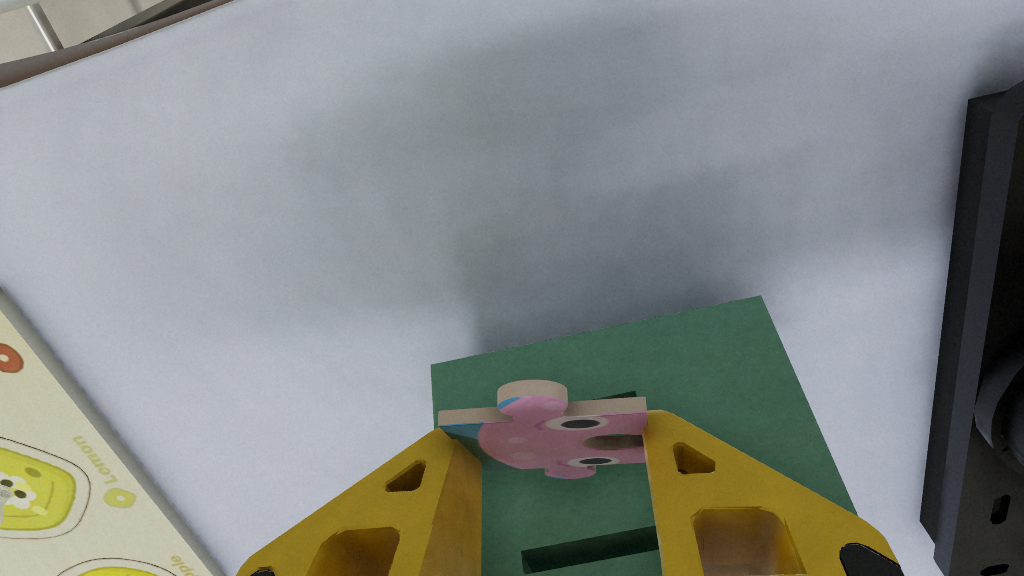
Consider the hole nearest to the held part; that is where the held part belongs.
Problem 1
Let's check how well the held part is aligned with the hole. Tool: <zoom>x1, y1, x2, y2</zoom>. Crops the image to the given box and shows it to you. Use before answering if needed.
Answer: <zoom>340, 36, 880, 576</zoom>
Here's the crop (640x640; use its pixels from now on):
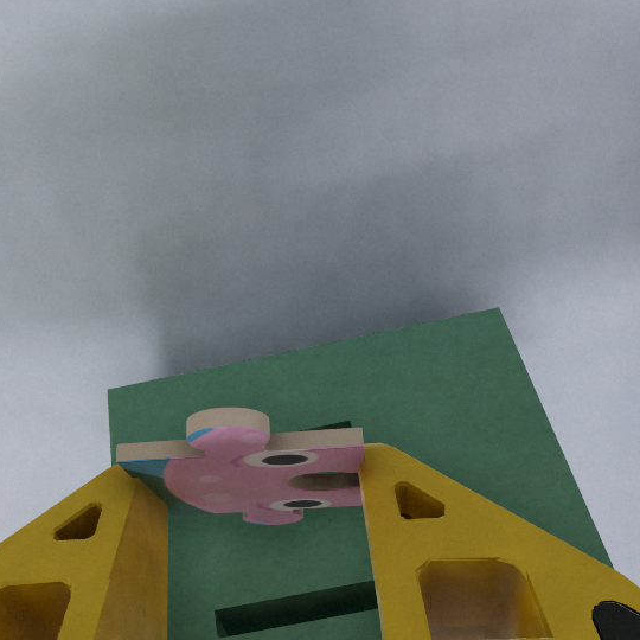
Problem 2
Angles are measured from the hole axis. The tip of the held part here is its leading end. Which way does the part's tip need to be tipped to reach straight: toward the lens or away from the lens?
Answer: Toward the lens, by 11°.
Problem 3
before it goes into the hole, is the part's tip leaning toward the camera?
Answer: no
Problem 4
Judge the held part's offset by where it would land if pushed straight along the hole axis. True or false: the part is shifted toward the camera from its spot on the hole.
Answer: False
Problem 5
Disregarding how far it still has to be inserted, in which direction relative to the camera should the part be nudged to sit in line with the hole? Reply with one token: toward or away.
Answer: toward
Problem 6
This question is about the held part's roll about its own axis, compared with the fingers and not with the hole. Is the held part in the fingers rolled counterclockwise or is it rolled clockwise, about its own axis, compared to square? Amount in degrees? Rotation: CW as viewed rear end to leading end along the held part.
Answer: 1° clockwise
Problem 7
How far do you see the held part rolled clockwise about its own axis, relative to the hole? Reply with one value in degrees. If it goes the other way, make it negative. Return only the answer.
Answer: 9
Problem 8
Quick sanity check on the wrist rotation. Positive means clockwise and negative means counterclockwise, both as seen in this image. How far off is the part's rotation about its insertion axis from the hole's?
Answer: 9°
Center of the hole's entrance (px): (305, 607)
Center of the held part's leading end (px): (276, 517)
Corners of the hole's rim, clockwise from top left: (214, 610), (392, 576), (399, 604), (217, 638)
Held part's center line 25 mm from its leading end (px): (254, 478)
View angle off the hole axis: 19°
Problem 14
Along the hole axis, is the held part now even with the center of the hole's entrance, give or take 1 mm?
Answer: No
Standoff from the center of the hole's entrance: 24.6 mm
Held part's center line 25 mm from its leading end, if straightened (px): (253, 442)
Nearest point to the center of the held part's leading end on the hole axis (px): (289, 554)
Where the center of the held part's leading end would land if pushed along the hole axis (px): (292, 573)
